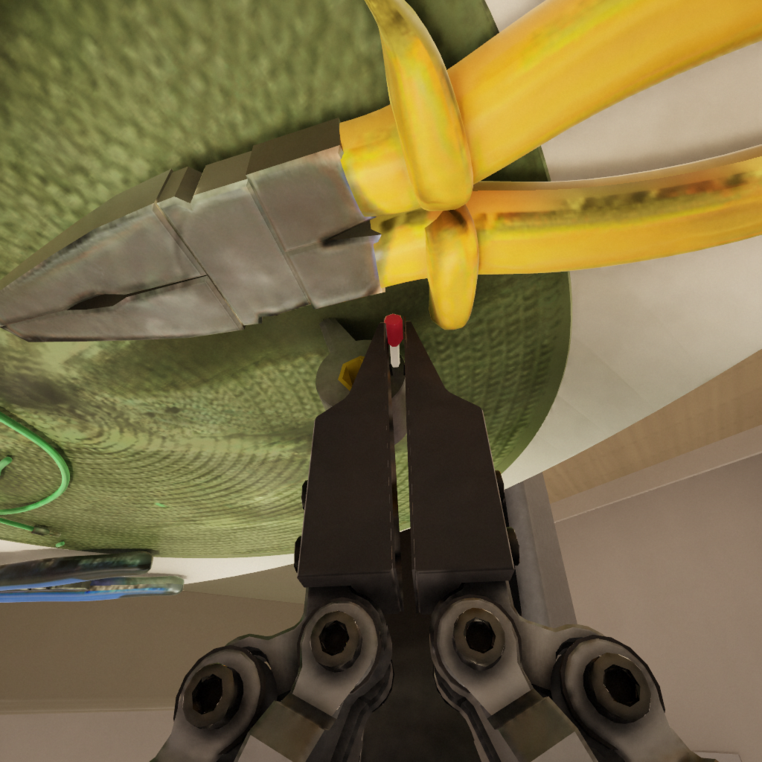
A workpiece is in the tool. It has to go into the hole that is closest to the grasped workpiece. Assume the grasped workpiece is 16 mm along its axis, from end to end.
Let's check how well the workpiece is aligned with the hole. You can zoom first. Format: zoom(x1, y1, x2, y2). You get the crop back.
zoom(300, 290, 460, 450)
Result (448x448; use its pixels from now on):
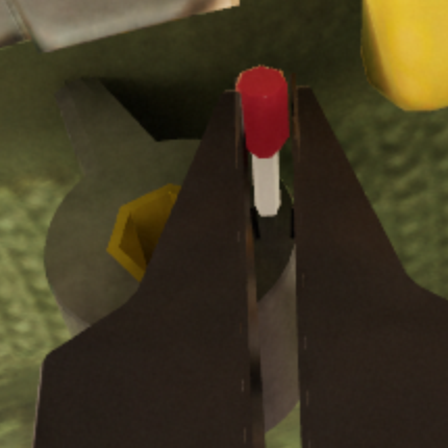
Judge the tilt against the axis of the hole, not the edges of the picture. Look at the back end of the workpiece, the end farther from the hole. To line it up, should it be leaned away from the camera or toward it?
Toward it
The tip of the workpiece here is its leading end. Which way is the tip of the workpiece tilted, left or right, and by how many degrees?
Left, 5 degrees
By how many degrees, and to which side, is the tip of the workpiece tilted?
5° to the left
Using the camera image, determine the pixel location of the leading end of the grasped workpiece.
(267, 210)
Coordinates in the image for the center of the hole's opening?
(169, 232)
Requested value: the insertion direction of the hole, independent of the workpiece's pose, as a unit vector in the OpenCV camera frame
[0.13, 0.60, 0.79]
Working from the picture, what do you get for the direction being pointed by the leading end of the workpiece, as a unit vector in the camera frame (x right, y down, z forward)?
[0.06, 0.65, 0.75]
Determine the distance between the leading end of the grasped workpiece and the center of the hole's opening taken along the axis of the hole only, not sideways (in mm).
1.4 mm
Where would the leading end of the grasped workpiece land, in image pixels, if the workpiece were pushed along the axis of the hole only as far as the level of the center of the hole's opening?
(268, 219)
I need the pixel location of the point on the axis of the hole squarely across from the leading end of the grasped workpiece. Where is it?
(166, 223)
